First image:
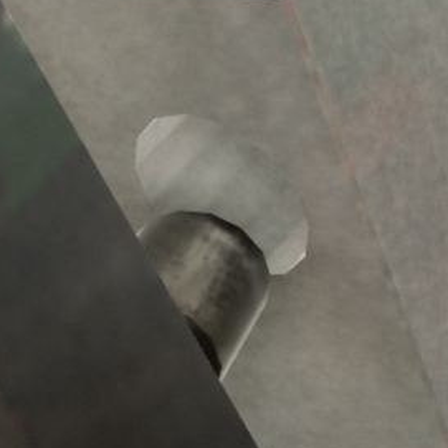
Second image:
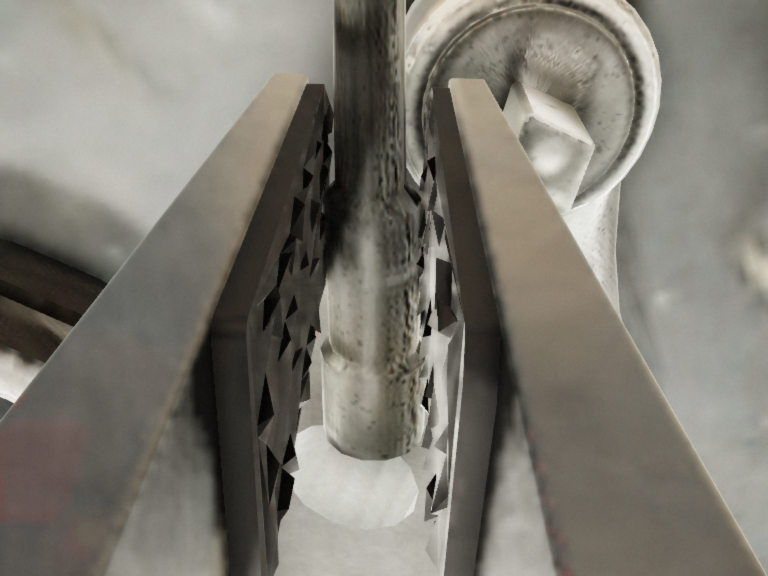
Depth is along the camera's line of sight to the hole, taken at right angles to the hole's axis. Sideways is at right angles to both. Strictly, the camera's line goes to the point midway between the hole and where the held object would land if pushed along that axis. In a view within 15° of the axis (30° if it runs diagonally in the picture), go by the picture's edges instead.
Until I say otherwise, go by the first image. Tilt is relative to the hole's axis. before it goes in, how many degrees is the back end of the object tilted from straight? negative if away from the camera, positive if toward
+17.7°

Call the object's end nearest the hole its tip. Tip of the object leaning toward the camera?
No

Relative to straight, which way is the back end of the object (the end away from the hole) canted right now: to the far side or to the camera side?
Camera side

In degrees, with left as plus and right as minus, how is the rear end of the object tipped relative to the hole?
-7.6°

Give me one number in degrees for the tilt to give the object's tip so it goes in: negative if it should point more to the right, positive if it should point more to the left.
-7.6°

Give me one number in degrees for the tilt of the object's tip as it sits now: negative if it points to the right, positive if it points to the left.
+7.6°

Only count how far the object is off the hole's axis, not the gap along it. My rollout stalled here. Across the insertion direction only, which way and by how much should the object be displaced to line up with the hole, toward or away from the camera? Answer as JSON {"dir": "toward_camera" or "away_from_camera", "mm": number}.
{"dir": "toward_camera", "mm": 3.2}

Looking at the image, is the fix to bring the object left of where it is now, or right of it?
The fix is to bring it left.

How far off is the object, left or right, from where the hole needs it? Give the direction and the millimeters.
3.1 mm right
